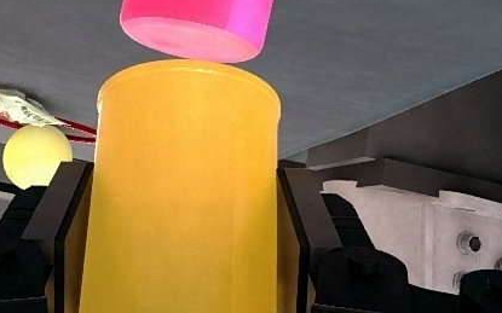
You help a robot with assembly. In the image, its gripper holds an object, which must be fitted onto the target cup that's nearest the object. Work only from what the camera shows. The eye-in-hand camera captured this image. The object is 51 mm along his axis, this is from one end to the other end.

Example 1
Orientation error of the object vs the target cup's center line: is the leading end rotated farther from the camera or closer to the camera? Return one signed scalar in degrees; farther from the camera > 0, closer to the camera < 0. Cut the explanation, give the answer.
18
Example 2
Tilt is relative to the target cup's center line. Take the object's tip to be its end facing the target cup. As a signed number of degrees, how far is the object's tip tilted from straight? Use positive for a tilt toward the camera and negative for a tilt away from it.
-18°
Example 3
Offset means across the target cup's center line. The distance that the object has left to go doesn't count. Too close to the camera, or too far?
Too far.
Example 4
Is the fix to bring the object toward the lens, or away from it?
Toward the lens, 11.5 mm.
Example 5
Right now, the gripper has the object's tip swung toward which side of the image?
Left
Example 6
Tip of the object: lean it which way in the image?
Right
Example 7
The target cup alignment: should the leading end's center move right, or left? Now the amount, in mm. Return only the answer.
Left, 2.5 mm
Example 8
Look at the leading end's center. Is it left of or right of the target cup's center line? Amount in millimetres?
Right, 2.5 mm
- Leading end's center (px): (189, 105)
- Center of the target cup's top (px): (189, 44)
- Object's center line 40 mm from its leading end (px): (177, 306)
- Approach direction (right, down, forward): [0.19, -0.94, 0.28]
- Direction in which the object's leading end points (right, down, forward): [0.04, -0.83, 0.55]
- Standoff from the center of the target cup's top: 9.7 mm
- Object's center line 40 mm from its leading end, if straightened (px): (148, 308)
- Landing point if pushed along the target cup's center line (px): (198, 60)
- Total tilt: 19°
